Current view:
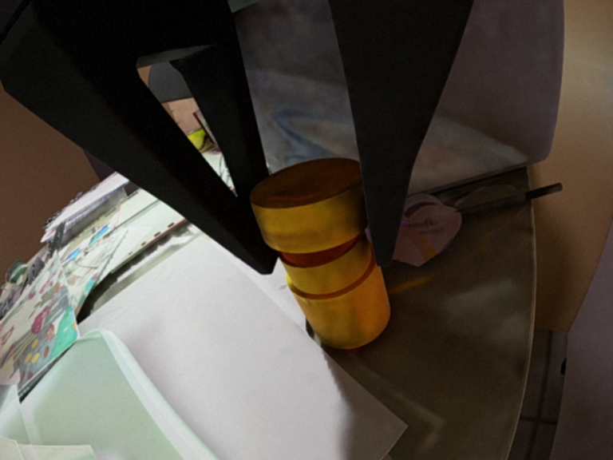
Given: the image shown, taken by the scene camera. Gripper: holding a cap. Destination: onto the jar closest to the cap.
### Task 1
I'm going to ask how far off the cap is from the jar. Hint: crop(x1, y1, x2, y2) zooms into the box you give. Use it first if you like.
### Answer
crop(250, 160, 420, 330)
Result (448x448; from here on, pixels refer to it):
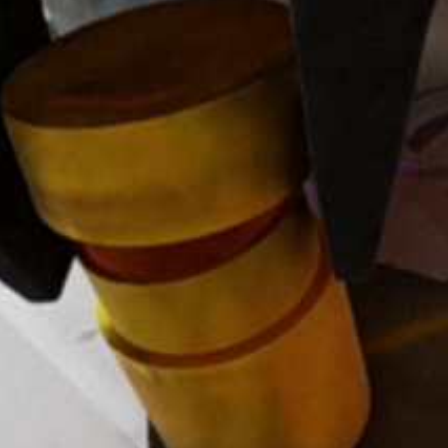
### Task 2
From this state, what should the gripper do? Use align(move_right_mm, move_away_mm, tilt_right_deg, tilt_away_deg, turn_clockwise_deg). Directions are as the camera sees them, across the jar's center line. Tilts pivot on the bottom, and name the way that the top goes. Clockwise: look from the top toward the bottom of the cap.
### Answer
align(-1.2, 2.5, -6, -2, 0)
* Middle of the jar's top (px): [182, 200]
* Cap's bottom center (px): [177, 155]
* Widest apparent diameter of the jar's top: 240 px
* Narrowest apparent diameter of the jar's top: 133 px
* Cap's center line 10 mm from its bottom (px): [152, 59]
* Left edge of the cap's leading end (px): [33, 197]
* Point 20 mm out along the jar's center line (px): [112, 28]
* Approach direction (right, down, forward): [0.34, 0.78, 0.52]
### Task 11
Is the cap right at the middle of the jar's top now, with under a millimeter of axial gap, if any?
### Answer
No
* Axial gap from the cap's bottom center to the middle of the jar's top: 6.7 mm
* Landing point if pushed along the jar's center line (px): [198, 209]
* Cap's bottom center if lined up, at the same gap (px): [161, 147]
